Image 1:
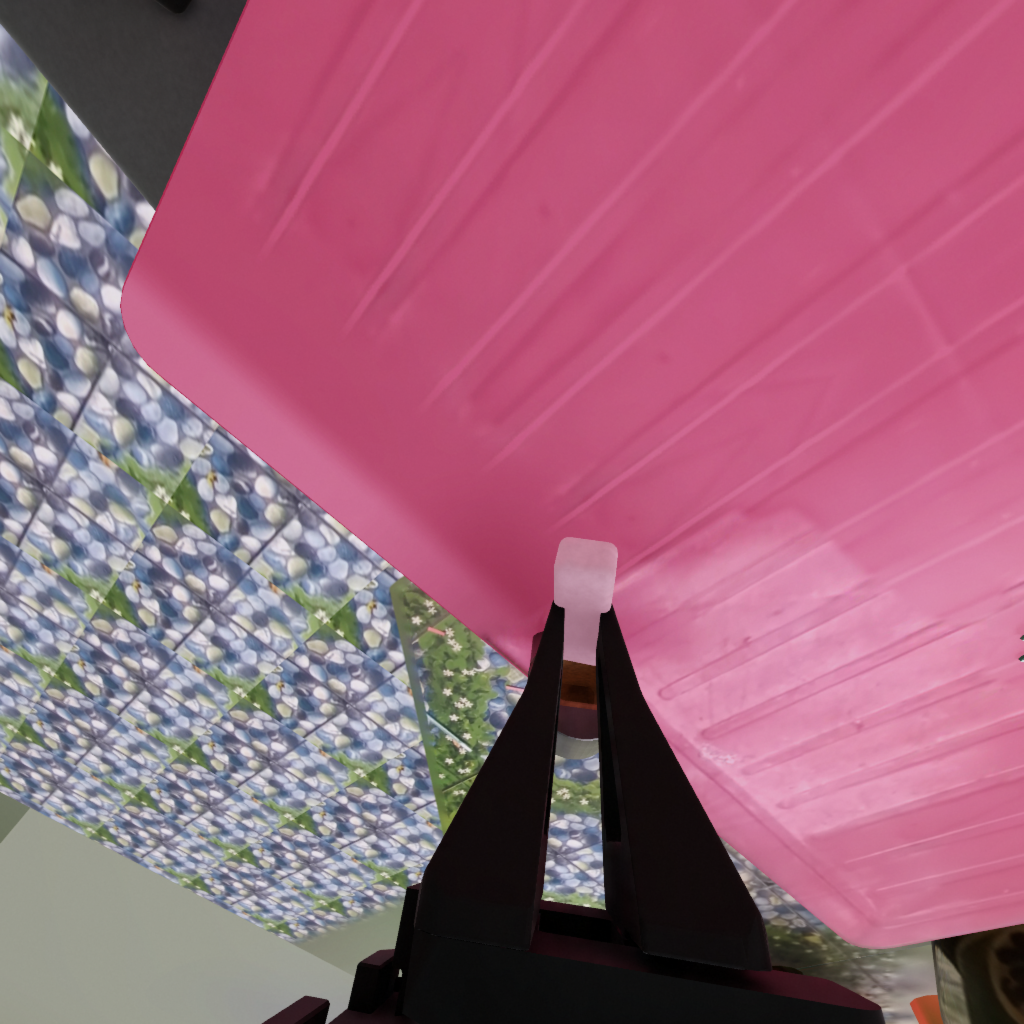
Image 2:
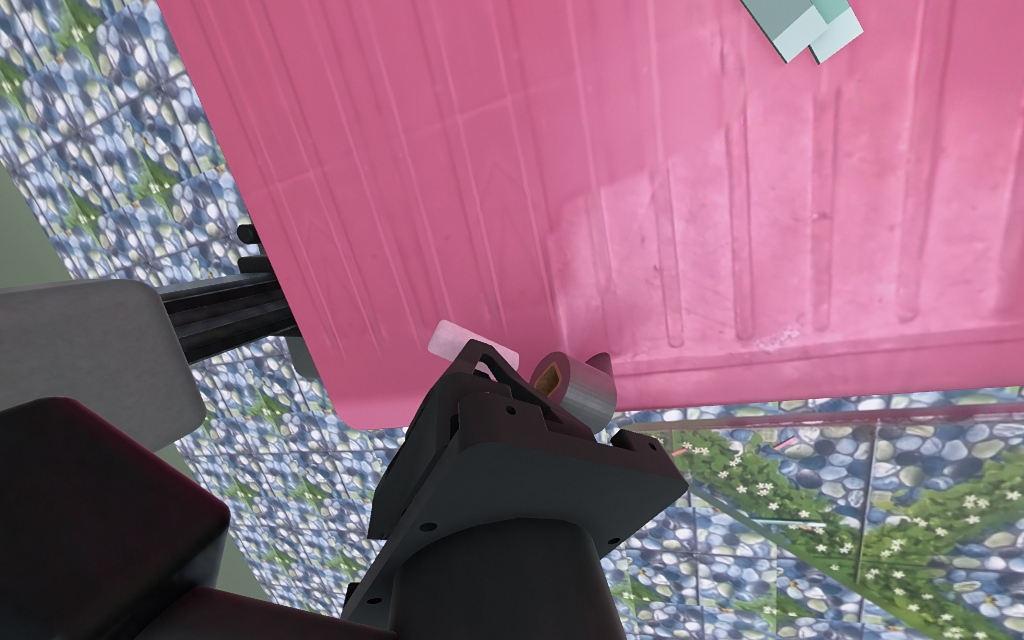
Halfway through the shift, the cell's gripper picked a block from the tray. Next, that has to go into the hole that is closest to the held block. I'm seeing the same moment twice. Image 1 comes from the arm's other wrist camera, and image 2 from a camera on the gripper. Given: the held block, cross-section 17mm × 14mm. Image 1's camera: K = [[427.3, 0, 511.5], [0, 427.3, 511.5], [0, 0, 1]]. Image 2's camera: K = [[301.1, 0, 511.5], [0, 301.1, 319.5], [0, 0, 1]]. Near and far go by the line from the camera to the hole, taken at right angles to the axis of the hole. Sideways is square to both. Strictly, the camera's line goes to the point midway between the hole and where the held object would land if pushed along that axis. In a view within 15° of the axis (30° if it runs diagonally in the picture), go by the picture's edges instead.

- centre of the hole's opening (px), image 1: [581, 681]
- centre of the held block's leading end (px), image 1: [579, 647]
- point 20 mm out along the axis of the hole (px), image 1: [588, 662]
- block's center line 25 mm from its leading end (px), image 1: [582, 606]
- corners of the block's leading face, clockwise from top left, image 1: [560, 628], [604, 636], [600, 669], [553, 659]
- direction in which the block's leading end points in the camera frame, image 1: [0.06, 0.74, 0.67]
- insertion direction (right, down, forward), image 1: [0.00, 0.63, 0.77]
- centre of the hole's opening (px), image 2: [547, 383]
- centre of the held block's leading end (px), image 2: [513, 369]
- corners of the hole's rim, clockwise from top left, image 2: [553, 363], [560, 382], [540, 403], [535, 384]
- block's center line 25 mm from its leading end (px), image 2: [474, 352]
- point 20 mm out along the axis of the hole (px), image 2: [519, 371]
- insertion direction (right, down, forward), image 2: [0.83, 0.42, 0.38]
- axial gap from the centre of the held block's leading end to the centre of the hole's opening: 21.4 mm
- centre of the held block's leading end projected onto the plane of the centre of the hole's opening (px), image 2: [542, 381]
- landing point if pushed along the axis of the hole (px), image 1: [573, 668]
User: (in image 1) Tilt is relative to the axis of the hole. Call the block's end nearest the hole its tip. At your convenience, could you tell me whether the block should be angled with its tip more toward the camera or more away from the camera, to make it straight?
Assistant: Away
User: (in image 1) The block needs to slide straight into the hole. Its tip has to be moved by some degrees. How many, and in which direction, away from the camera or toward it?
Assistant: 6 degrees, away from the camera.
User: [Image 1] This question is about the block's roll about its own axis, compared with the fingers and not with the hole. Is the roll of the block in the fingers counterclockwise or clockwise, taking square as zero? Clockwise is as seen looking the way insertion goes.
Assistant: clockwise
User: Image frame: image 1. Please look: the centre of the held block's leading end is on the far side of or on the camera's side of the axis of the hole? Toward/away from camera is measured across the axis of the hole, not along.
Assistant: far side
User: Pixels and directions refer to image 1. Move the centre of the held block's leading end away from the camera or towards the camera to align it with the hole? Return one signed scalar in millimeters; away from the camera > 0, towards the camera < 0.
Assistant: -3.3
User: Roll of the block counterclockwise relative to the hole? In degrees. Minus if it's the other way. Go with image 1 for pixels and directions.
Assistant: -7
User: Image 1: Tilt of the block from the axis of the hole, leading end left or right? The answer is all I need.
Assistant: right
